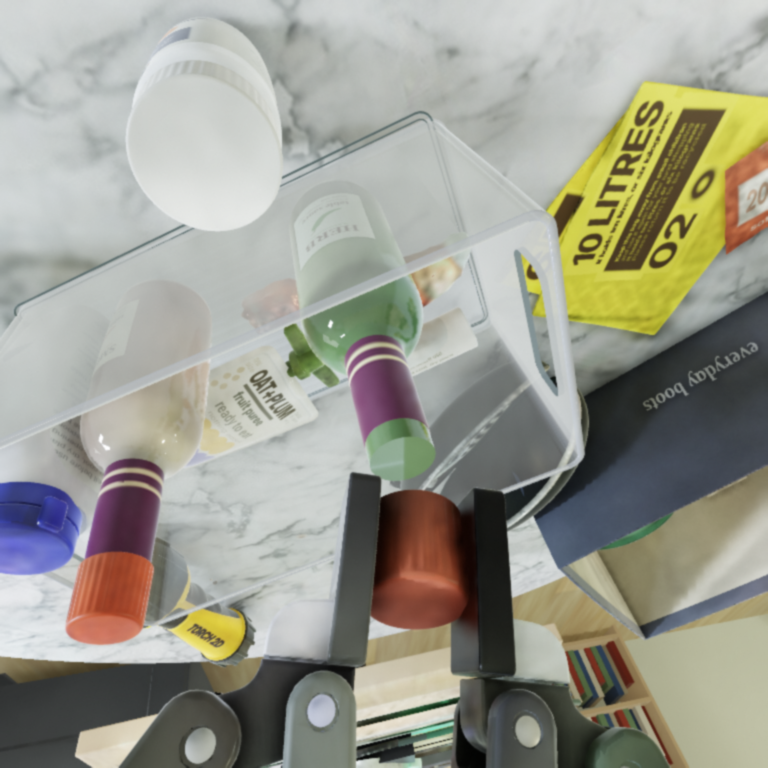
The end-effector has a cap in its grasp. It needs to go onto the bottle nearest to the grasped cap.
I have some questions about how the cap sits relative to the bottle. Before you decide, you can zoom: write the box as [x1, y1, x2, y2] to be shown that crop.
[200, 300, 590, 690]
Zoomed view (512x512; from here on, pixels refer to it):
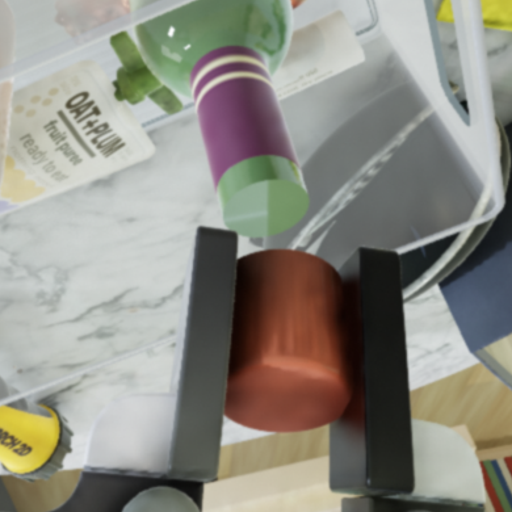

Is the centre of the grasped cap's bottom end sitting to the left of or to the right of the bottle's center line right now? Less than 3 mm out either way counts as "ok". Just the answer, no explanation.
ok

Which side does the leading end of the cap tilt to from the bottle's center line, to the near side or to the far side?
far side

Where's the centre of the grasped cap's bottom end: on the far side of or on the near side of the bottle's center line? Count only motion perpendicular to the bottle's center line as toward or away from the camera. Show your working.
Leading end at (279, 289), bottle at (266, 209)
Gap along the axis ≈ 27.8 mm
Pushed straight on, it lands at (249, 180)
Its miss has a component of 33.2 px to the near side
Scale that way ≈ 2.82 px/mm
Offset = 33.2 / 2.82 = 11.8 mm
=> near side

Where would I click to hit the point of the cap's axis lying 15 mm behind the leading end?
(282, 362)

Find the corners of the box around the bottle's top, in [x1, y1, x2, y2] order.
[222, 179, 309, 237]

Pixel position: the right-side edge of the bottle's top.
(309, 197)

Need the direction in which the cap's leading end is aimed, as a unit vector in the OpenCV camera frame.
[0.01, -0.62, 0.78]
